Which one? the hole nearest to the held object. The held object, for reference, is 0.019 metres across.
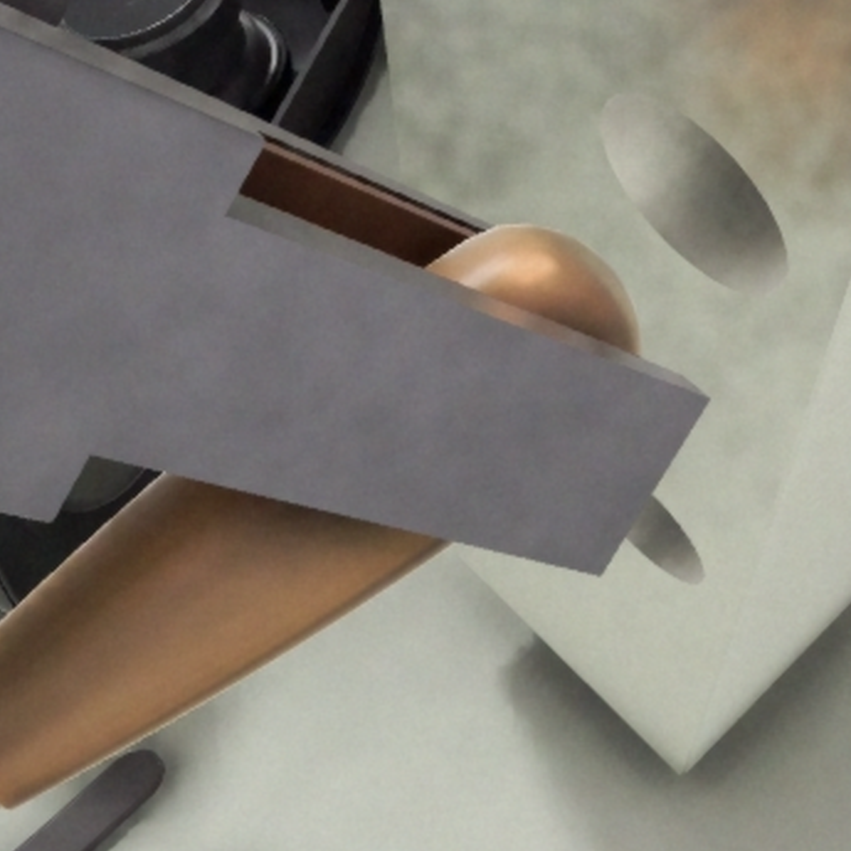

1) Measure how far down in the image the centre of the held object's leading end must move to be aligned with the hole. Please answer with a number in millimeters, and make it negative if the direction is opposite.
-0.6

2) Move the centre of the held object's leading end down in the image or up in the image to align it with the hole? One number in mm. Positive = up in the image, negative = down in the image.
0.6

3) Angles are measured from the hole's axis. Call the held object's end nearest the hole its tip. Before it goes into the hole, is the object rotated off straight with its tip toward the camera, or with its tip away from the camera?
It's rotated with its tip toward the camera.

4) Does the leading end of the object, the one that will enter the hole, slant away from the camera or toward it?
toward

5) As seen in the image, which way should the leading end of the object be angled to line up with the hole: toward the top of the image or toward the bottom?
top

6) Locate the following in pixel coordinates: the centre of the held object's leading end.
[613, 275]

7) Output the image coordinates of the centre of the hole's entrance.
[691, 196]

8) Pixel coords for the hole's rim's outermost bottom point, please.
[777, 292]

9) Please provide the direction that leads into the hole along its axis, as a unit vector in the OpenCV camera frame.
[0.72, -0.62, 0.32]

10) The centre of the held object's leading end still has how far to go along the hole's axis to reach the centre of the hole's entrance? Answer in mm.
9.9 mm

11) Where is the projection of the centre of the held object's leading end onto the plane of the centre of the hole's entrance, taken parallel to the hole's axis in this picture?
[696, 201]
